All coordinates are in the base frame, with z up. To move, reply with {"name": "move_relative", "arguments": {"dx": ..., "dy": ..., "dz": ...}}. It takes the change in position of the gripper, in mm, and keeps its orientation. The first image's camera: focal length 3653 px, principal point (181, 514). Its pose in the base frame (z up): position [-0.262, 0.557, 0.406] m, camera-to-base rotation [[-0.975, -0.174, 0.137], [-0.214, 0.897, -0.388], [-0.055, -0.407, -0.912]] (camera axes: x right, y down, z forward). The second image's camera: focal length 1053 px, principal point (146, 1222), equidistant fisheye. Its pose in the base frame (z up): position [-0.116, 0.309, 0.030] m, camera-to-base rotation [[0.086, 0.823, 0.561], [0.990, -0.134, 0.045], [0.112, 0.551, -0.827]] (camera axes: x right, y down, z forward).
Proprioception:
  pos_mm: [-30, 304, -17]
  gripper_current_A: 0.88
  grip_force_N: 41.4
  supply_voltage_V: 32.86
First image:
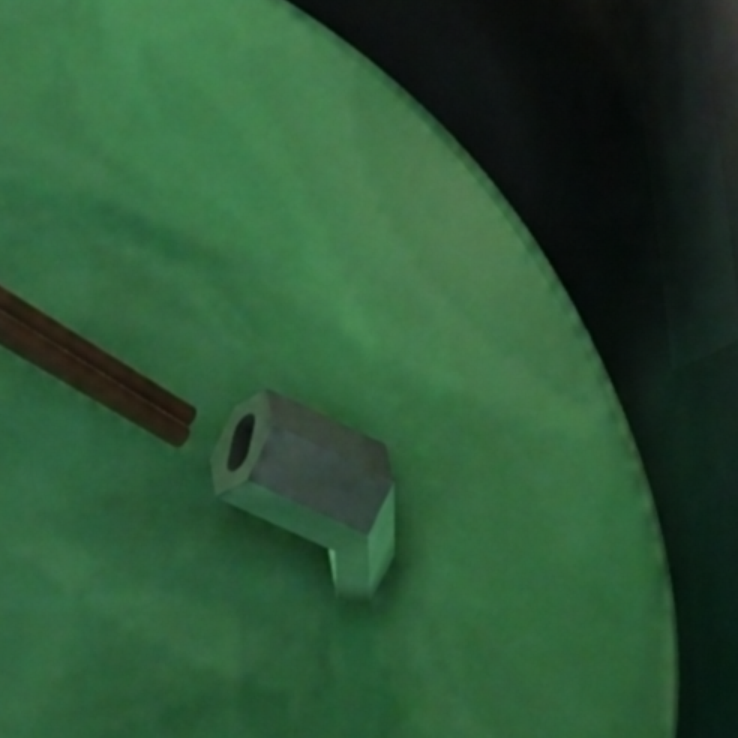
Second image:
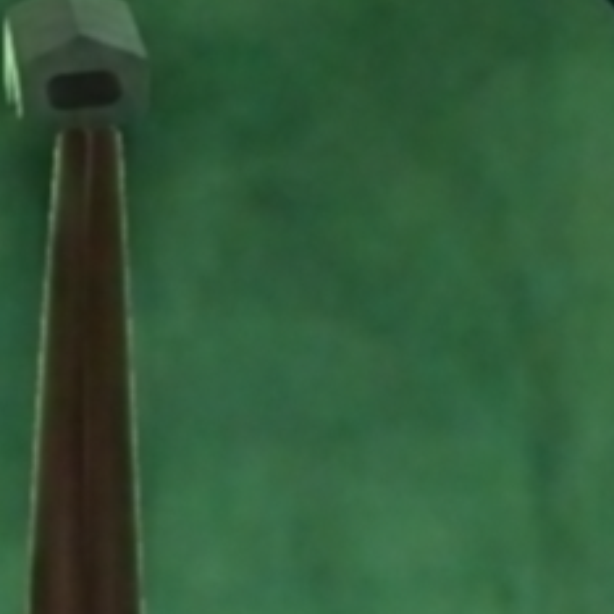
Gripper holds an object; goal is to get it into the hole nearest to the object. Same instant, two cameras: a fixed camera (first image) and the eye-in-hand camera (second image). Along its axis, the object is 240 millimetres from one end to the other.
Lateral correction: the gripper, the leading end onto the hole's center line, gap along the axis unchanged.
{"name": "move_relative", "arguments": {"dx": -2, "dy": 0, "dz": 3}}
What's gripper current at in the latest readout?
0.88 A
